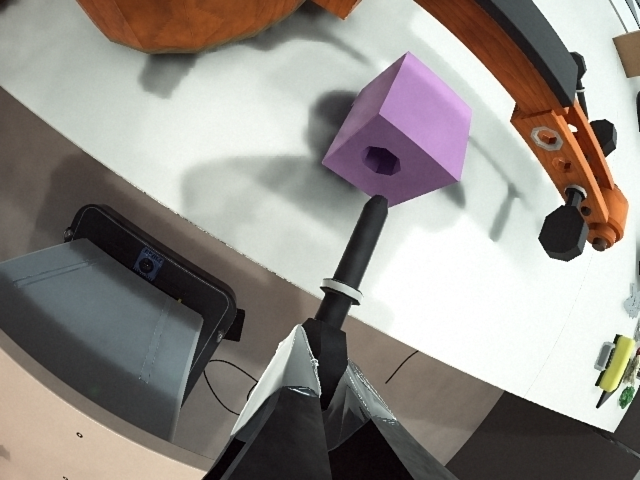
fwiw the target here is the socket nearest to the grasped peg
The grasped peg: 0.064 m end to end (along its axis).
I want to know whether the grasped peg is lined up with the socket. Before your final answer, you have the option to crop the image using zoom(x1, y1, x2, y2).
zoom(280, 100, 500, 320)
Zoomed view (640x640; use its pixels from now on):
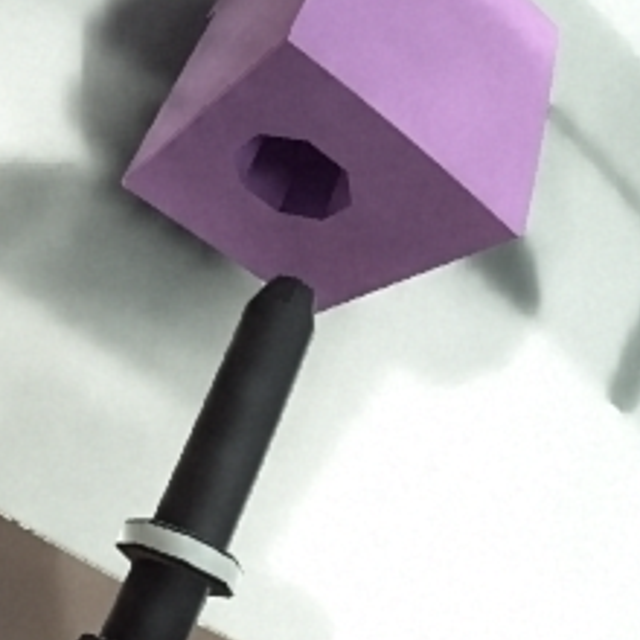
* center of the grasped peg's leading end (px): [293, 287]
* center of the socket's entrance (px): [292, 178]
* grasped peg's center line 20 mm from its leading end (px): [223, 458]
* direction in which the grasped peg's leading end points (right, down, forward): [0.41, -0.86, 0.31]
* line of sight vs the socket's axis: 53.2°
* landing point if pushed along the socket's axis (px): [319, 219]
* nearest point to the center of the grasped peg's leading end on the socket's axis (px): [263, 247]
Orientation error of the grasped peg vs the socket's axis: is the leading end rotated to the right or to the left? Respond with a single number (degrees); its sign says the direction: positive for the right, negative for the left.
0.2
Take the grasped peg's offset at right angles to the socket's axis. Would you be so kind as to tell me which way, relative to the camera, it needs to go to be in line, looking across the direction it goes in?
Toward the camera
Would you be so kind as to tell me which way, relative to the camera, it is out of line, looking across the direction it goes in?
Away from the camera
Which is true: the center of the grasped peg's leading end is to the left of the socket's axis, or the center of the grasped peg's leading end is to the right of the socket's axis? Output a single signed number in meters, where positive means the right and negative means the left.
0.0043
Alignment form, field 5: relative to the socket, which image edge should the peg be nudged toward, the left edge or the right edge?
Left edge
